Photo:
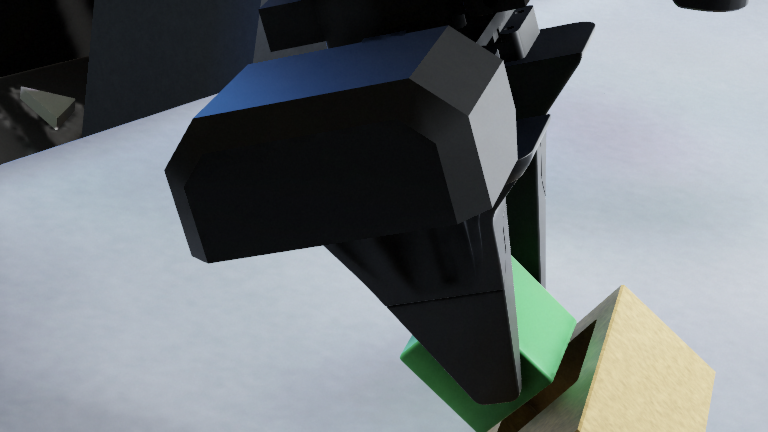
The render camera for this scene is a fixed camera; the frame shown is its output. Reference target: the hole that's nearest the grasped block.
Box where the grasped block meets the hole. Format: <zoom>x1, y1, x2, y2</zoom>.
<zoom>430, 192, 670, 432</zoom>
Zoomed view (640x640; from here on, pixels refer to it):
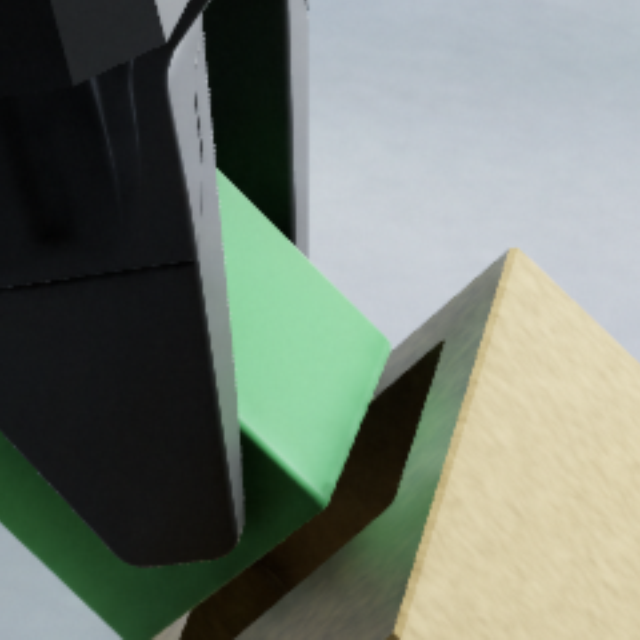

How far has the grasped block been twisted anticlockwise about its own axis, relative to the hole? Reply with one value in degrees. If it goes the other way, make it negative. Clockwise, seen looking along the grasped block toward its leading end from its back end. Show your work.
Across its leading end, its midline runs from [182, 578] to [372, 434]
Matched to the hole, that would run from [179, 586] to [375, 426]
So it's rolled about 6° clockwise
Answer: -6

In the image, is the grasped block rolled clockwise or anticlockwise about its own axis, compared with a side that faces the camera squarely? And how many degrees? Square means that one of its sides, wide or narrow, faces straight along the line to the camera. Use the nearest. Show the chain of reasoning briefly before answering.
Across its leading end, its midline runs from [182, 578] to [372, 434]
Square to the camera, that would run from [178, 607] to [373, 407]
So it's rolled about 33° clockwise
Answer: 33° clockwise

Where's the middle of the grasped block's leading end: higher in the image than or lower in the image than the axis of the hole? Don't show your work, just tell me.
Lower

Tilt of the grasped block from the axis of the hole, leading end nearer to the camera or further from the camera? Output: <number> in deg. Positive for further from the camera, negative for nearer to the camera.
1

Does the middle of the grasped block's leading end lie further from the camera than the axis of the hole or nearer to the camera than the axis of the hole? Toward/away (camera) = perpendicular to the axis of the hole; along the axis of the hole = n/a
Further

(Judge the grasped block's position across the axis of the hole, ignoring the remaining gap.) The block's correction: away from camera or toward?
Toward the camera.

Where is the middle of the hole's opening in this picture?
[302, 518]

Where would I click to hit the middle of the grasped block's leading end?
[276, 507]

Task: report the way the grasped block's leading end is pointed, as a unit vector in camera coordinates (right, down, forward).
[0.71, 0.69, 0.11]

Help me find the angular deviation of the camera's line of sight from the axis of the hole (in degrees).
77

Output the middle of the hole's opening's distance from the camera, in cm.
44.9 cm

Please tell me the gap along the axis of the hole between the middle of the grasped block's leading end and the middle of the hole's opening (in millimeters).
1.9

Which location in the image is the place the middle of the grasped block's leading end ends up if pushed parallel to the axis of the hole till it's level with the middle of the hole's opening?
[291, 521]
